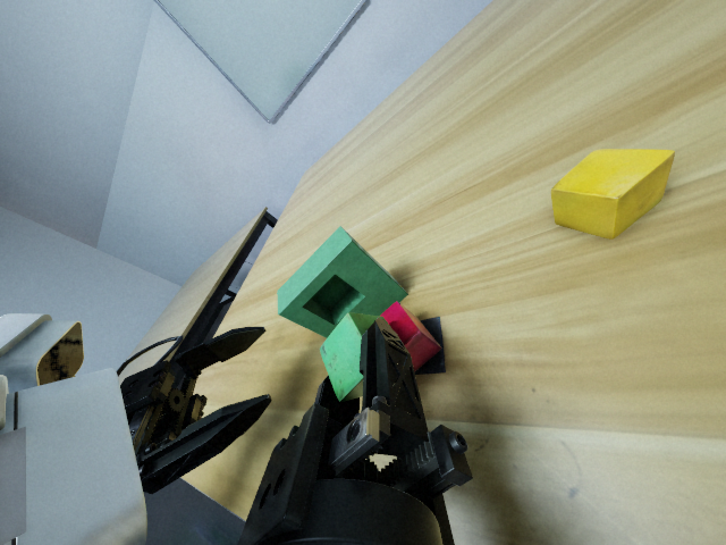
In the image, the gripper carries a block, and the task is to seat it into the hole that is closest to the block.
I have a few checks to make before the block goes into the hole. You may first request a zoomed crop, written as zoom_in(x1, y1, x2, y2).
zoom_in(230, 250, 380, 400)
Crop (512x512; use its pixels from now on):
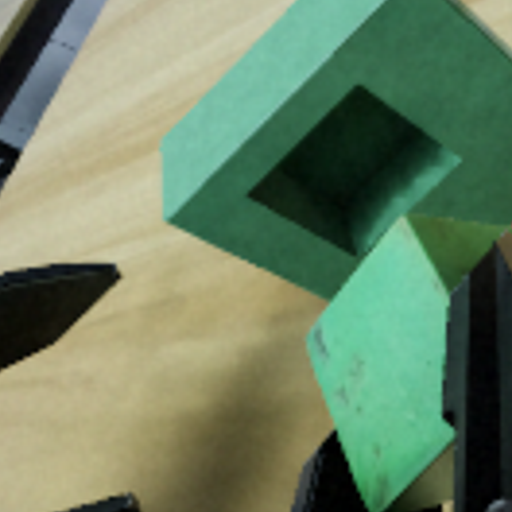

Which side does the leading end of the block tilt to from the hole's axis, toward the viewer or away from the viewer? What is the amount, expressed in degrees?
Toward, 12.7°

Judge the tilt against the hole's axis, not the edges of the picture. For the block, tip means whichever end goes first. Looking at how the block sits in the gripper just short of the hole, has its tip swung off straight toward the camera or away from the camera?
Its tip has swung 12.7° toward the camera.
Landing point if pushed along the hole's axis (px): (366, 156)
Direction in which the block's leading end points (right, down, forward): [-0.46, -0.62, 0.64]
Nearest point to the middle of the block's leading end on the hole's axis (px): (406, 303)
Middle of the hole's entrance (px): (358, 176)

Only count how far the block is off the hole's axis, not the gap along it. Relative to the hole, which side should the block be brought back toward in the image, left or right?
Left

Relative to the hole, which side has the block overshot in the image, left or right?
Right

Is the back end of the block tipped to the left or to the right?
right

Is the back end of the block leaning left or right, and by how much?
Right, 5.3°
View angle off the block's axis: 61.8°
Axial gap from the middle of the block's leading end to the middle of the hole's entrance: 48.0 mm

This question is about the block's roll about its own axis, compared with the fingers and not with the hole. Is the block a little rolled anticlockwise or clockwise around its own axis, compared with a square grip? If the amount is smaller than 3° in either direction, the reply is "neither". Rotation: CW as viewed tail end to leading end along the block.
neither

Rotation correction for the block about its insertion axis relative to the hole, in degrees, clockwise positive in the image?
+13.6

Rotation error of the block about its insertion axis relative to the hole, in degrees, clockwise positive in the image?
-13.6
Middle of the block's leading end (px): (416, 280)

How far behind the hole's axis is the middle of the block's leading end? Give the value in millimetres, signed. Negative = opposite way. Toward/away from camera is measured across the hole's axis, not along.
-5.7

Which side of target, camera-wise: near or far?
Near.
